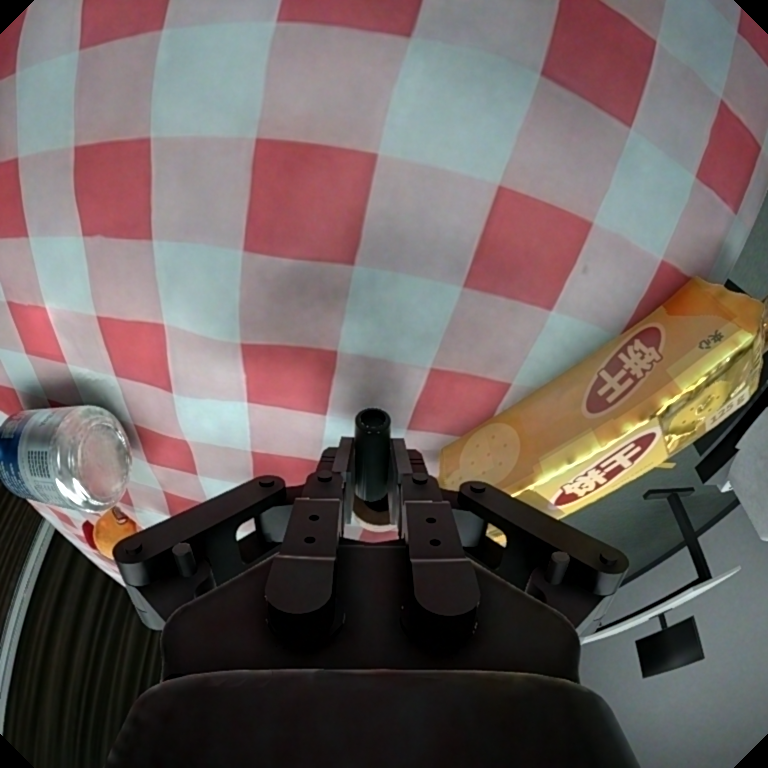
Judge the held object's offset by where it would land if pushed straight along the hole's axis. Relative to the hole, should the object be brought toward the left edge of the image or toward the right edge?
It should be brought toward the right edge.
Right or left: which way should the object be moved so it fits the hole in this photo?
right
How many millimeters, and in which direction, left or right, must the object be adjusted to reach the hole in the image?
5 mm, right
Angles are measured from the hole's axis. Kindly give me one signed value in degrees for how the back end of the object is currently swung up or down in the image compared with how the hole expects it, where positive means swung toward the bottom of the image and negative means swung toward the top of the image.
-20.6°
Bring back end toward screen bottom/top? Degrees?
Toward screen bottom, 20.6°
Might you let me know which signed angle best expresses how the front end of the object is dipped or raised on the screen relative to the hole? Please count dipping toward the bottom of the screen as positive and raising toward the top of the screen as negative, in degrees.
+20.6°
